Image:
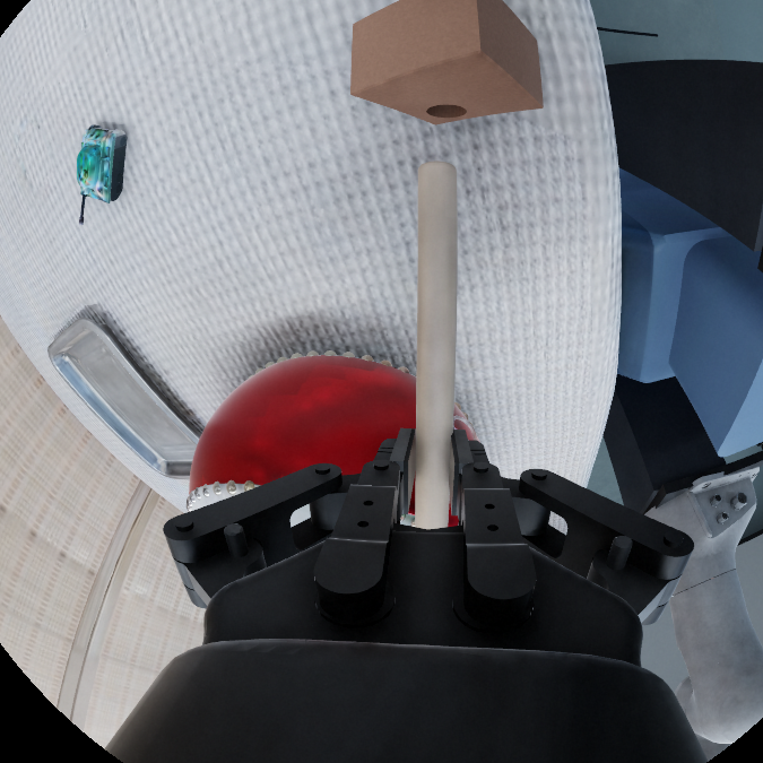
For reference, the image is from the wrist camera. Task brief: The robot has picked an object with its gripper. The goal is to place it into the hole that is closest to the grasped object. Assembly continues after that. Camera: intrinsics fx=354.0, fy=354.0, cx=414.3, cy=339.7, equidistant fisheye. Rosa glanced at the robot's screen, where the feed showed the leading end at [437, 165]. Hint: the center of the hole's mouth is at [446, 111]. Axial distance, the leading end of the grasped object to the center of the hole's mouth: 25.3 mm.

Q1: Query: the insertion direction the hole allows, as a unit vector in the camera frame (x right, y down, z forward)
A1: [-0.01, -0.96, -0.29]

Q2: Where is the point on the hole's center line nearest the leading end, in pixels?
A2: [447, 167]

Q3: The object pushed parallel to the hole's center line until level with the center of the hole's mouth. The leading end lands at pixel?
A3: [436, 108]

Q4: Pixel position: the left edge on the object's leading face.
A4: [418, 165]

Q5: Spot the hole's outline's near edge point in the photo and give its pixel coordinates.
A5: [446, 104]

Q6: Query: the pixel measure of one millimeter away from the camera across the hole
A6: 0.8

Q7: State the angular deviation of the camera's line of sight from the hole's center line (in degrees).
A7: 70

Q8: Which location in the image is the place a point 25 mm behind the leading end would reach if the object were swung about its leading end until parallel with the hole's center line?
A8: [437, 225]

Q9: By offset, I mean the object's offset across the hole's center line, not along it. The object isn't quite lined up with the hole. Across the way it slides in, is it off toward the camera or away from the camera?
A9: toward

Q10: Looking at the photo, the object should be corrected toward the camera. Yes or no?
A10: No

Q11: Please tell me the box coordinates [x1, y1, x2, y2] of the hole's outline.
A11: [426, 104, 466, 117]

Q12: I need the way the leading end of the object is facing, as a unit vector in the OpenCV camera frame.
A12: [0.00, -0.99, -0.14]

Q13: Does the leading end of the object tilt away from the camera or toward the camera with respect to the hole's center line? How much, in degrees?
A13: 8 degrees away

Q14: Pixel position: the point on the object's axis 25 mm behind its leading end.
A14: [437, 224]
